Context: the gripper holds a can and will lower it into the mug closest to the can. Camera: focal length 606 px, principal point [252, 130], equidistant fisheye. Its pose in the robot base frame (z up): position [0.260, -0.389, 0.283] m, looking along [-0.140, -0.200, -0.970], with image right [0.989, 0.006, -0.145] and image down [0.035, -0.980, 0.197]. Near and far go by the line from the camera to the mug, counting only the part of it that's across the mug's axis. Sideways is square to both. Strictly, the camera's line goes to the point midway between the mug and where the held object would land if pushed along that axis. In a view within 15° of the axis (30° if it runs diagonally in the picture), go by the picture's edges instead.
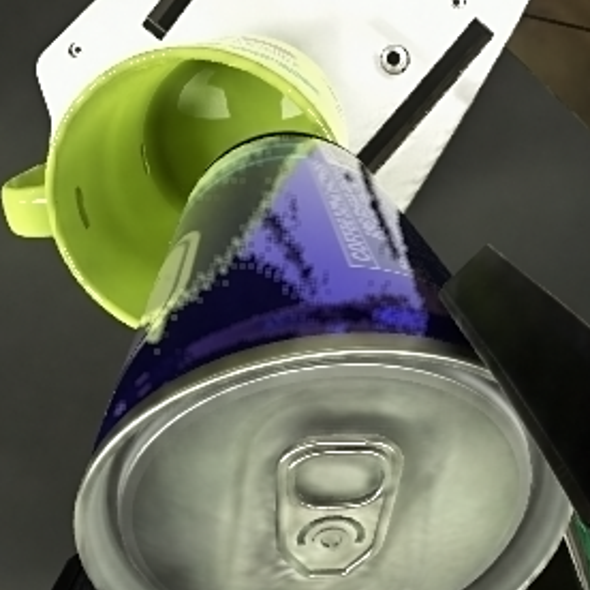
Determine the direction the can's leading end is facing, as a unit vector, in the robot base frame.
[-0.14, -0.04, -0.99]
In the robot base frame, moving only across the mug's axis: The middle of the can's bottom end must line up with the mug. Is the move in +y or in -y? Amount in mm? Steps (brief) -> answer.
Move right ≈ -25.1 mm, along [0.91, -0.42, 0.00]
Move away from the camera ≈ 8.2 mm, along [-0.42, -0.91, 0.00]
y: -25.1 × -0.42 + 8.2 × -0.91 = 3.1 mm
Answer: 3.1 mm +y
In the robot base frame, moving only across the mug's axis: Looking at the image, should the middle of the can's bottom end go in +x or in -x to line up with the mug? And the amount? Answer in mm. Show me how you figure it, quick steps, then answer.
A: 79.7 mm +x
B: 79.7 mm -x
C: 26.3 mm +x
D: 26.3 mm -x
Move right ≈ -25.1 mm, along [0.91, -0.42, 0.00]
Move away from the camera ≈ 8.2 mm, along [-0.42, -0.91, 0.00]
x: -25.1 × 0.91 + 8.2 × -0.42 = -26.3 mm
Answer: D
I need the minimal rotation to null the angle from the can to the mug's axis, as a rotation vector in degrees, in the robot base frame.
[2, -8, 0]
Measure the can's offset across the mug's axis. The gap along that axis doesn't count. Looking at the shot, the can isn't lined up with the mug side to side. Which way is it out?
Right
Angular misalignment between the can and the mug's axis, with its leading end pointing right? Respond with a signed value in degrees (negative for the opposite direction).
-6
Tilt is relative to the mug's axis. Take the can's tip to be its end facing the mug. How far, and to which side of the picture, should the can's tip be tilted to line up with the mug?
6° to the right
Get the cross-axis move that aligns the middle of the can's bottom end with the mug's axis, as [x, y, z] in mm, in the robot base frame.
[-26.2, 3.1, 0.0]
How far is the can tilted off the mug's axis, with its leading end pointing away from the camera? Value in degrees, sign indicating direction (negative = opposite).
+5
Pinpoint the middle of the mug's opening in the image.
[188, 209]
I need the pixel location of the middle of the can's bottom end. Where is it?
[285, 231]
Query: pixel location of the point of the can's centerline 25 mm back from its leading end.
[291, 268]
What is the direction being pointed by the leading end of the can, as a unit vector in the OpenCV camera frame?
[0.00, -0.16, 0.99]
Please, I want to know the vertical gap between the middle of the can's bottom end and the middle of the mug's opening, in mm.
3.7
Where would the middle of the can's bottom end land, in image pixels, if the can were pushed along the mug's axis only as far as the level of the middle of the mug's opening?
[287, 226]
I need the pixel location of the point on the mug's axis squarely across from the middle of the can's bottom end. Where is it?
[185, 213]
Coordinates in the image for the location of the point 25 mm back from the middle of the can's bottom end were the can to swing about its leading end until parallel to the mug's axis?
[275, 272]
